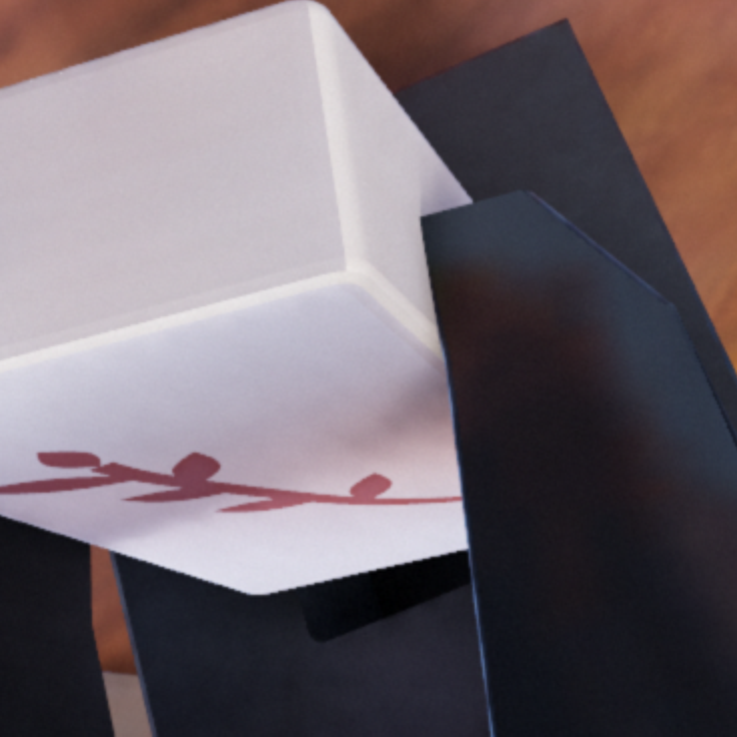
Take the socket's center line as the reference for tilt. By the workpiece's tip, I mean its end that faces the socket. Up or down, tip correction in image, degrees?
Down 4°

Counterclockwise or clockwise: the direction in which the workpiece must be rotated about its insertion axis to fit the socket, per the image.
counterclockwise

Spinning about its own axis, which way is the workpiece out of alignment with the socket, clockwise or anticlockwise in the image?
It's out clockwise.

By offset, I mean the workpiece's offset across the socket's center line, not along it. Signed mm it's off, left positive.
1.4 mm

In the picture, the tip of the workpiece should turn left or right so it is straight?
left

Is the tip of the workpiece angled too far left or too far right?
Too far right

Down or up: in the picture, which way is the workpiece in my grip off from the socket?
down

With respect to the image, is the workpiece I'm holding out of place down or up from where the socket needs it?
down

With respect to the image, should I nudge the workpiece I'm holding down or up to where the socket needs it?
up
